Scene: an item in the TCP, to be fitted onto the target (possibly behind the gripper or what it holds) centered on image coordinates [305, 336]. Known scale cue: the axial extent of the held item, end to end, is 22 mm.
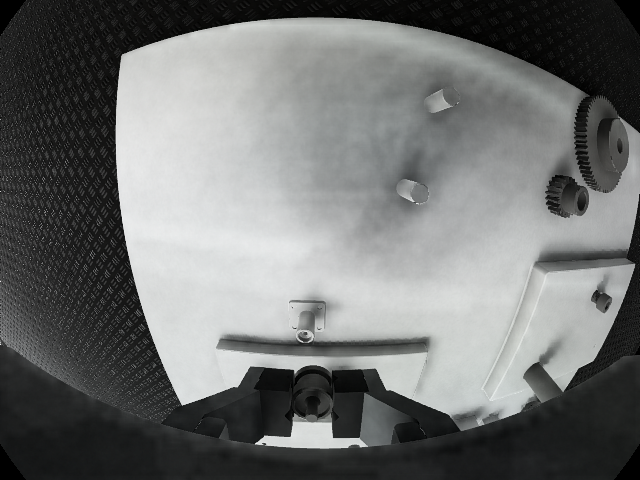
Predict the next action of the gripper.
Swing the item's back end 18.9 degrees away from the camera, pivoting on its leading end. Shift the item 4 mm left and 1 mm away from the camera. Then push it straight on.
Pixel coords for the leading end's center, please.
[313, 382]
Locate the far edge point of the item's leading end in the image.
[311, 398]
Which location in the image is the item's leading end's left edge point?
[292, 380]
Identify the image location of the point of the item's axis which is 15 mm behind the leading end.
[312, 405]
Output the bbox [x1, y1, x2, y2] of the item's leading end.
[292, 364, 333, 398]
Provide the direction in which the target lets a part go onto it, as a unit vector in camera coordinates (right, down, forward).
[0.01, -0.30, 0.95]
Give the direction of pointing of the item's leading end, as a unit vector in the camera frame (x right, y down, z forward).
[0.00, 0.02, 1.00]
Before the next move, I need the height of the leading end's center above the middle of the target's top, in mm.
28
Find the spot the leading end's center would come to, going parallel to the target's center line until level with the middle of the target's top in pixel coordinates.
[315, 336]
